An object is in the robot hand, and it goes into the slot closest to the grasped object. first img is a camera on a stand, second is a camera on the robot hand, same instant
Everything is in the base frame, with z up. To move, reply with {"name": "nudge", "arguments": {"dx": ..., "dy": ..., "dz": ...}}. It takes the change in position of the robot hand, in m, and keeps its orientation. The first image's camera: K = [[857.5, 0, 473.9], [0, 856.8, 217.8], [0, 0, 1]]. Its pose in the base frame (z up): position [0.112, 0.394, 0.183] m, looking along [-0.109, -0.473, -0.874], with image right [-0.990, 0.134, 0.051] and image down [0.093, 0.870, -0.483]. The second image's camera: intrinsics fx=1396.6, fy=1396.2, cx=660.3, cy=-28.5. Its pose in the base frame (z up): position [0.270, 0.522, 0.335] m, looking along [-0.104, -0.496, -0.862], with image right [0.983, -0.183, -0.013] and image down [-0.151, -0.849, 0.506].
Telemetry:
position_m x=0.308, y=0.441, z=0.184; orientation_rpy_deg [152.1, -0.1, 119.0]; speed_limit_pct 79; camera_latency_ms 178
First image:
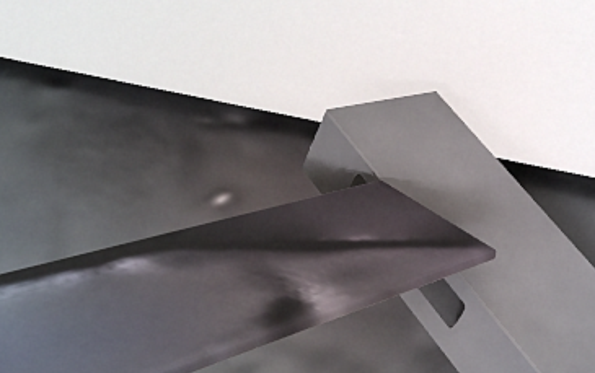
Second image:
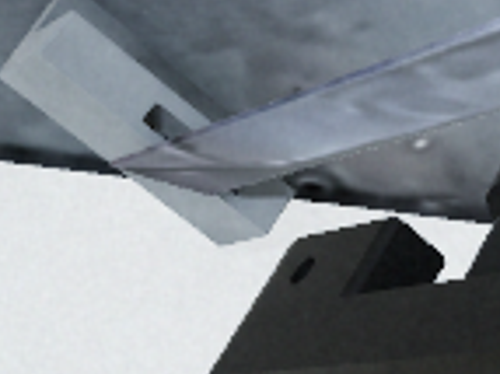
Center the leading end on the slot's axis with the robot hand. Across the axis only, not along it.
{"name": "nudge", "arguments": {"dx": 0.007, "dy": 0.000, "dz": -0.011}}

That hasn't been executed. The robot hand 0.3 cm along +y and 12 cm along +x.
{"name": "nudge", "arguments": {"dx": 0.120, "dy": 0.003, "dz": 0.000}}
